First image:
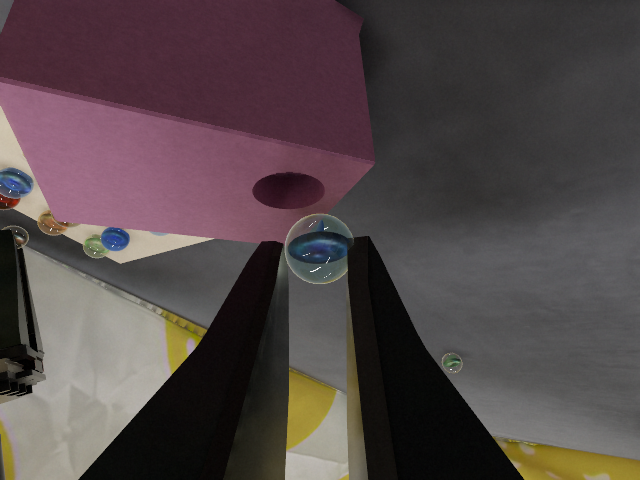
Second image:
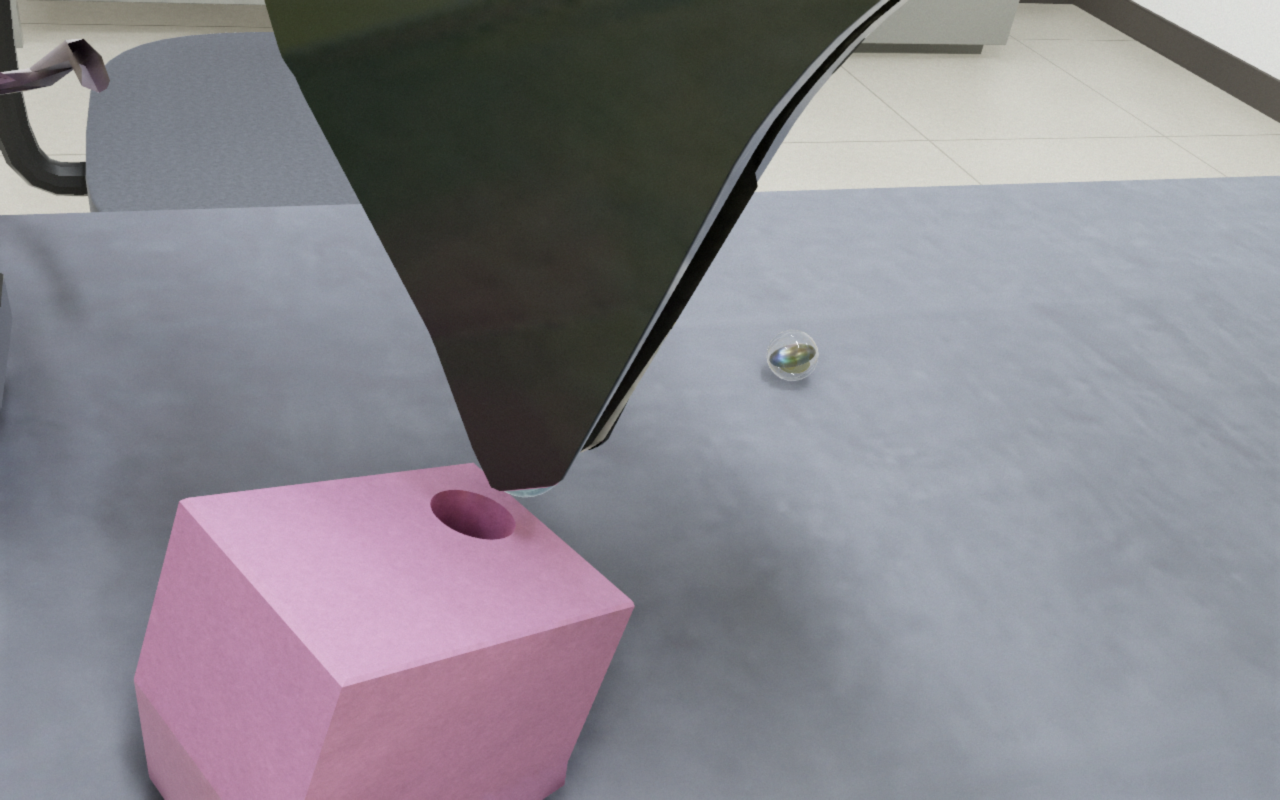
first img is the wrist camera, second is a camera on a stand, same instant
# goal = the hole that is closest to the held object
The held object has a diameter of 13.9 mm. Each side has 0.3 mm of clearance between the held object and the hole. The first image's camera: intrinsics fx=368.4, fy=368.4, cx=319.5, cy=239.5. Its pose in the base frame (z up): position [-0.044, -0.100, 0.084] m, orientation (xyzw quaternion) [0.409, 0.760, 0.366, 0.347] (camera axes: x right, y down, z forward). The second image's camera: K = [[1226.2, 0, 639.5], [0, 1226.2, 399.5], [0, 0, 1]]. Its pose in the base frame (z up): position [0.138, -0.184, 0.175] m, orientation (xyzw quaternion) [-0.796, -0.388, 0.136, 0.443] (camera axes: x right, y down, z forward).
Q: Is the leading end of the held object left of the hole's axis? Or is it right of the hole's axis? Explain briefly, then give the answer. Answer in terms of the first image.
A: Leading end at (318,220), hole at (289,192)
Gap along the axis ≈ 4.4 mm
Pushed straight in, it lands at (317,201)
Its miss has a component of 27.6 px right
Scale that way ≈ 4.84 px/mm
Offset = 27.6 / 4.84 = 5.7 mm
Answer: Right

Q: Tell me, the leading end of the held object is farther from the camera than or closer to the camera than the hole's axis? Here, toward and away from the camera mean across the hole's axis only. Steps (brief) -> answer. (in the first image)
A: The first image: leading end at (318,220), hole at (289,192)
The second image: leading end at (518,492), hole at (473,514)
Let g be the gap along the axis, d the offset away from the first image's camera, and s the offset to the right in the first image
s ≈ 5.7 mm
In the first image it looks 5.8 mm out along the axis: 0.87 g + 0.5 d - 0.02 s = 5.8
In the second image it looks 5.9 mm across the axis (right is positive): 0.95 d + 0.32 s = 5.9
Solving: g = 4.3 mm, d = 4.3 mm
Answer: Farther

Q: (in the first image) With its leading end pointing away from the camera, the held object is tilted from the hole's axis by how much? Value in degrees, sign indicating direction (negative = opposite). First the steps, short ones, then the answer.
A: Leading end at (318,220)
10 mm back along its center line: (320,262)
If it were straight, that would be at (320,265)
The difference has a component of 2.7 px closer to the camera
At about 1.67 px/mm, that's 2.7 / 1.67 = 1.6 mm
Its back end leans asin(1.6 / 10) = 9° that way, so its leading end points farther from the camera
Answer: 9

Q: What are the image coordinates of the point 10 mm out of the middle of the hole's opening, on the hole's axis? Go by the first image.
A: (290,238)

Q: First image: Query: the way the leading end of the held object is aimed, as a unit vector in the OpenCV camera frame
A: [-0.06, -0.85, 0.53]

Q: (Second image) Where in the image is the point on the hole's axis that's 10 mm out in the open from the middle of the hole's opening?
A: (492,462)

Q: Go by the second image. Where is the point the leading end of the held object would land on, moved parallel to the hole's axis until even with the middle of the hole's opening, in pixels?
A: (510,514)

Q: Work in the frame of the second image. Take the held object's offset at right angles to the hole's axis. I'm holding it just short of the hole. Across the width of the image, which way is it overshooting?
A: To the right.

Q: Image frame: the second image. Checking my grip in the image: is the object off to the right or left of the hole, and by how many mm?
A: Right, 5.8 mm

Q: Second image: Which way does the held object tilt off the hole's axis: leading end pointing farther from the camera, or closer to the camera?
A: Closer
